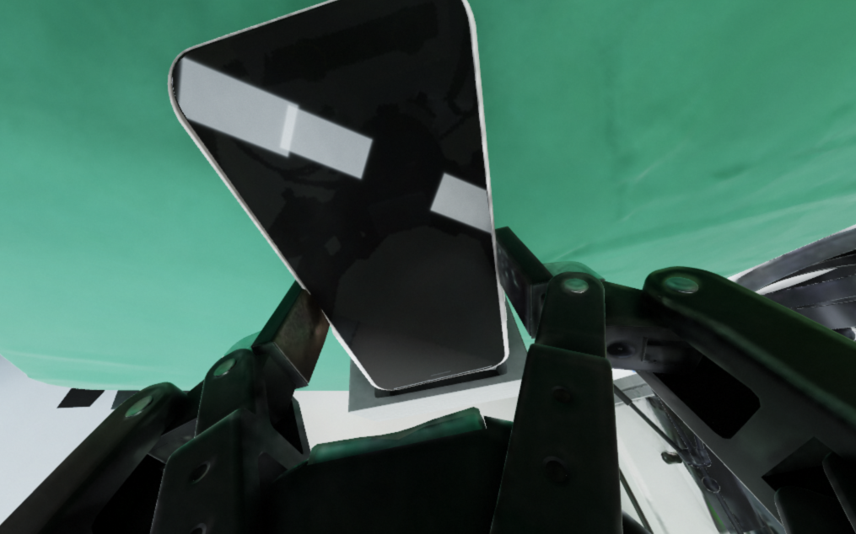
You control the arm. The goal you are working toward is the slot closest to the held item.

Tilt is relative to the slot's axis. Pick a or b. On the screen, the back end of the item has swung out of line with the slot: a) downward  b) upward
b
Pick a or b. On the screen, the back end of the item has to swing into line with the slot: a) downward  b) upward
a
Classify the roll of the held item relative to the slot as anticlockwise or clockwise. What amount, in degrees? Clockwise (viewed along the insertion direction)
1° anticlockwise
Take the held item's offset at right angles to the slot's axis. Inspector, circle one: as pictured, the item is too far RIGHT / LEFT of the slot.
Right
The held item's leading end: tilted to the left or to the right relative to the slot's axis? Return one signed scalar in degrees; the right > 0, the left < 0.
6
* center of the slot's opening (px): [439, 375]
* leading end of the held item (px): [442, 372]
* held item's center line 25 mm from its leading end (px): [432, 346]
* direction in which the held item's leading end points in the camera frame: [0.24, 0.78, 0.58]
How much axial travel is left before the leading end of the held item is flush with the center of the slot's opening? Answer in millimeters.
Hard to tell from nearly end-on: about 0 to 10 mm. A side view would settle it.
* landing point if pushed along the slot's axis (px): [442, 373]
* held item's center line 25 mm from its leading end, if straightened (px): [437, 359]
